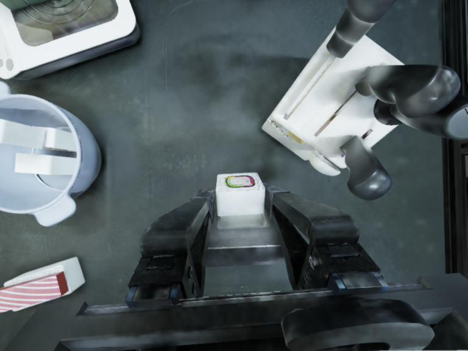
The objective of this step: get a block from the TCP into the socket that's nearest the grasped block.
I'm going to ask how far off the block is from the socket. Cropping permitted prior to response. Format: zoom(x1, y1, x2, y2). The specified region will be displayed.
zoom(200, 170, 300, 270)
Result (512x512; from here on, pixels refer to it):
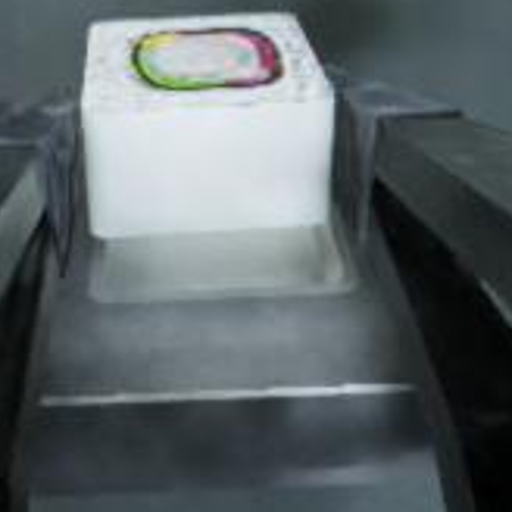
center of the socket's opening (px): (217, 214)
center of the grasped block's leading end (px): (201, 170)
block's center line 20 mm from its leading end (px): (200, 65)
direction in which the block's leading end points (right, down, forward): [0.02, 0.92, 0.39]
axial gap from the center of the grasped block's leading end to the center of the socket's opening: 10.7 mm
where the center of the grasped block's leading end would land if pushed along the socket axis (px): (202, 220)
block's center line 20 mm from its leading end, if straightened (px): (199, 67)
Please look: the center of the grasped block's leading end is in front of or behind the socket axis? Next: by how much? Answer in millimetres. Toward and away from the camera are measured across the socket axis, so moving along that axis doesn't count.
in front, 1.7 mm
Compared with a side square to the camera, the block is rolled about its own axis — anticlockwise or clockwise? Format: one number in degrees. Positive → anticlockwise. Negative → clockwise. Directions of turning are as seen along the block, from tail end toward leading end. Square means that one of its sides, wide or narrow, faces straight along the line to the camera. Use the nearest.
5
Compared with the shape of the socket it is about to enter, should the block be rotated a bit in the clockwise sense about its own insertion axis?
Yes
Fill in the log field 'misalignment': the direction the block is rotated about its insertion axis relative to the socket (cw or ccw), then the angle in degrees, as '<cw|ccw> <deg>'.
ccw 2
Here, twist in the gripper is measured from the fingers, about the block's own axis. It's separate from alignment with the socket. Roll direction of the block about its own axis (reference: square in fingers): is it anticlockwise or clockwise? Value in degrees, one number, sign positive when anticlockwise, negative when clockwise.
1
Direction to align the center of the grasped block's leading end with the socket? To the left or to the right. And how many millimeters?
right, 2.6 mm
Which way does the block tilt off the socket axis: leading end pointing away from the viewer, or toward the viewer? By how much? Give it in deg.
toward, 1°
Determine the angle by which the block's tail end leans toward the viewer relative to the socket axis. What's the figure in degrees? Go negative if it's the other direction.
-1
